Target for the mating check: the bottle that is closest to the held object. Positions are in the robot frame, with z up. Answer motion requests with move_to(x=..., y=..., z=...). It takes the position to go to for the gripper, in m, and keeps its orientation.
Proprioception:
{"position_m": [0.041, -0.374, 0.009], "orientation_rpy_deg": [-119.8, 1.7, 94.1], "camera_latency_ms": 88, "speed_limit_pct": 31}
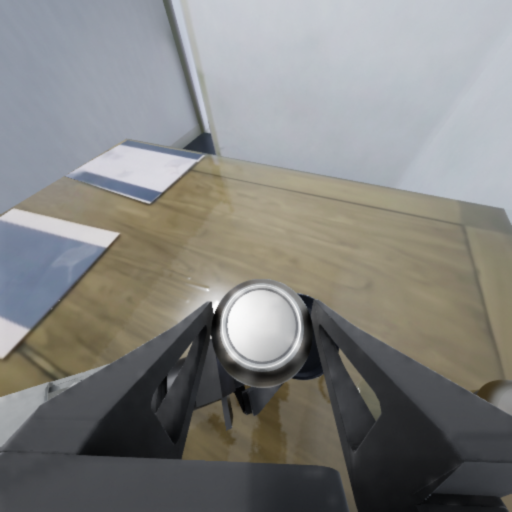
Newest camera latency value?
88 ms
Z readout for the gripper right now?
0.009
